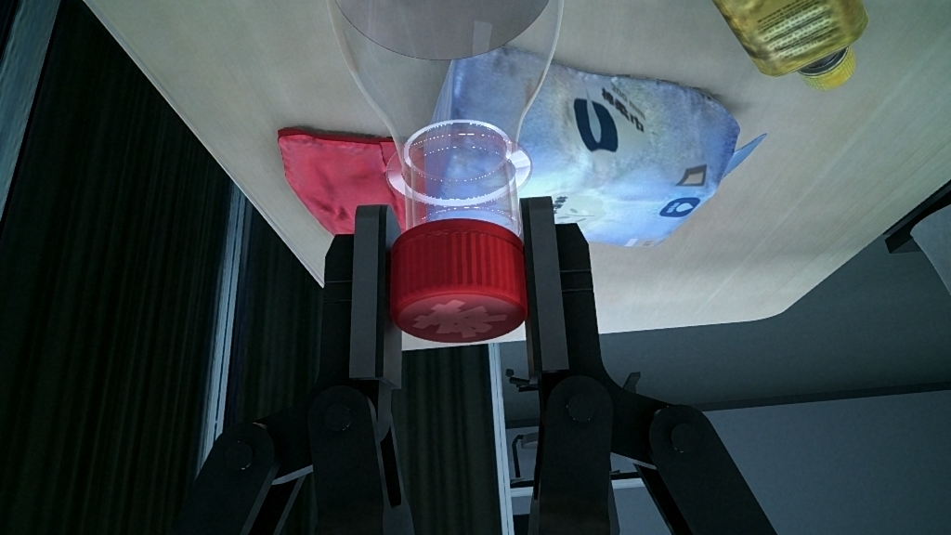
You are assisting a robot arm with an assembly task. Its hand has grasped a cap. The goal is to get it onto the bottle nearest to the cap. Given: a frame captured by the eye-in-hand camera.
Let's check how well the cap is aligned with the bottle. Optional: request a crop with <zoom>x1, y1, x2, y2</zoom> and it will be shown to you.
<zoom>350, 160, 570, 380</zoom>
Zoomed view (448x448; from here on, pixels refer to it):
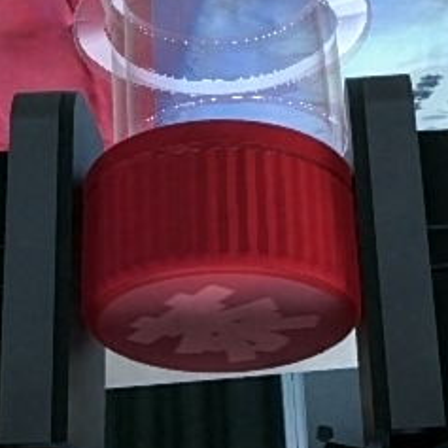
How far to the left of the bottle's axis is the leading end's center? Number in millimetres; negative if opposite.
1.7
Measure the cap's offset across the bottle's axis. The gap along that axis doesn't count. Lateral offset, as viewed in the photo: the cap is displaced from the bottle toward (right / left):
Left
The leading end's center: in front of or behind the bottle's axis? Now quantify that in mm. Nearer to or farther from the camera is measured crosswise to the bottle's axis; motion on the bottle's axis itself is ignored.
Behind, 4.3 mm
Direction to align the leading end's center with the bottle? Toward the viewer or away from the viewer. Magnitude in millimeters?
Toward, 4.3 mm
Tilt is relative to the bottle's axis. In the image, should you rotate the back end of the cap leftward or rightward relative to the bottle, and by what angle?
Rightward, 2°
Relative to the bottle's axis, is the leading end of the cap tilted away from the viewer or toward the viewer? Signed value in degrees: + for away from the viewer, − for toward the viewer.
5
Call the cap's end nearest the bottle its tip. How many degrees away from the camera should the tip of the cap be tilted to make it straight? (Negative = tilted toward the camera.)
-5°
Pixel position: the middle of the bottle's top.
[232, 153]
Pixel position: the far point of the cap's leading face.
[223, 250]
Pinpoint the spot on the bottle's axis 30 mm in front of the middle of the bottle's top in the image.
[252, 431]
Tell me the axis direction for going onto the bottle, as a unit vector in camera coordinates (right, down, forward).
[-0.07, -0.92, 0.39]
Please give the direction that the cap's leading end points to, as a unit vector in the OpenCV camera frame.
[-0.03, -0.88, 0.47]
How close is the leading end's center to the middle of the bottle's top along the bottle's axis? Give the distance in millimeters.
2.3 mm
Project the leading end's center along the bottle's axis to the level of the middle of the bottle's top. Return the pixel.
[218, 171]
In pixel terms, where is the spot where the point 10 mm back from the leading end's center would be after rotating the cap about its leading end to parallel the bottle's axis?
[225, 276]
